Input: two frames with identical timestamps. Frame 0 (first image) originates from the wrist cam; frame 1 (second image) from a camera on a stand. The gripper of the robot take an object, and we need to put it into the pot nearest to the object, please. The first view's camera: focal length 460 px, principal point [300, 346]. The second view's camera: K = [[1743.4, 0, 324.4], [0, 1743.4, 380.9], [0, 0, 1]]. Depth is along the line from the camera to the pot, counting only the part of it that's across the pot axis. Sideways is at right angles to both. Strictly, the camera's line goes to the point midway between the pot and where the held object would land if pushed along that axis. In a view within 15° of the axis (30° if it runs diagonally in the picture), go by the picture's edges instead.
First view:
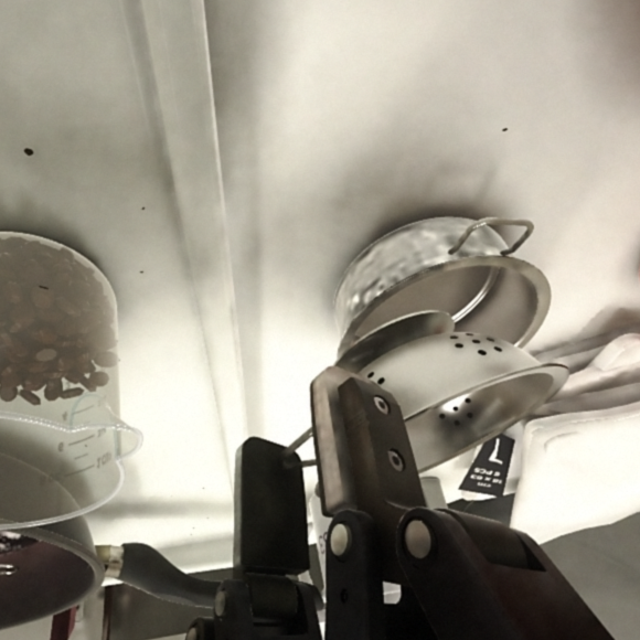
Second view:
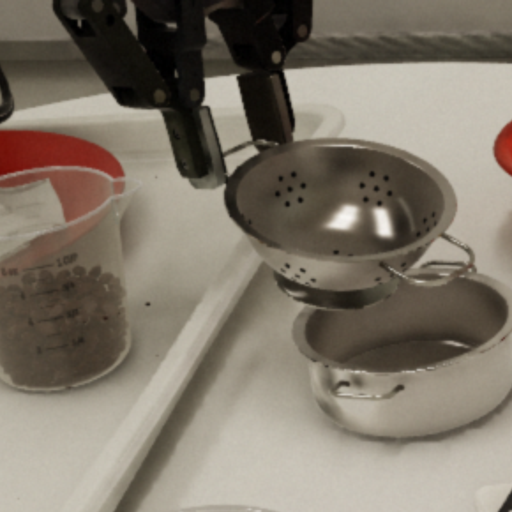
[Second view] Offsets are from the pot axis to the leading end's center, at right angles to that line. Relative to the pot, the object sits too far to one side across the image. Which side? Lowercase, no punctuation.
left

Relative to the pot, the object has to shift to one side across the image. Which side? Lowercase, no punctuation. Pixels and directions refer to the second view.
right

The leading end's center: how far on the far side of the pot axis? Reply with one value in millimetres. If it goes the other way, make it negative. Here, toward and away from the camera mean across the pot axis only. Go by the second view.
22

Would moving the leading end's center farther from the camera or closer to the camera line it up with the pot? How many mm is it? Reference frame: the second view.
22 mm closer

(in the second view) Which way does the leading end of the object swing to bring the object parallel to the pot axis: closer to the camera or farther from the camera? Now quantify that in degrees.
10° closer

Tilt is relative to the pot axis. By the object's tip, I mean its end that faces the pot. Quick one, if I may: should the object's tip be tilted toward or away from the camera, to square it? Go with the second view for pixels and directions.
Toward

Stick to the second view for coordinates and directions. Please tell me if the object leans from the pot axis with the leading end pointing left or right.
Left
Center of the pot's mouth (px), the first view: [442, 340]
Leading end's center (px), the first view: [390, 354]
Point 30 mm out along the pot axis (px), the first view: [467, 393]
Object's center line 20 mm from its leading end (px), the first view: [414, 395]
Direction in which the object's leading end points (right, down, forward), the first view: [-0.37, -0.80, 0.47]
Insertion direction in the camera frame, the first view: [-0.18, -0.77, 0.61]
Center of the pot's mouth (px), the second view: [405, 317]
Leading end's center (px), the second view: [336, 274]
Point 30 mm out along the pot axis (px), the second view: [398, 254]
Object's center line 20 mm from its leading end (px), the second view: [338, 236]
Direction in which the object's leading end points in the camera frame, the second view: [-0.04, 0.79, 0.61]
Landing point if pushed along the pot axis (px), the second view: [340, 303]
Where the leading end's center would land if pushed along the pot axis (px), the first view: [380, 327]

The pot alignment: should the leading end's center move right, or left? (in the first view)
Right

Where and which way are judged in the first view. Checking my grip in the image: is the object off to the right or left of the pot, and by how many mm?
Left, 22 mm
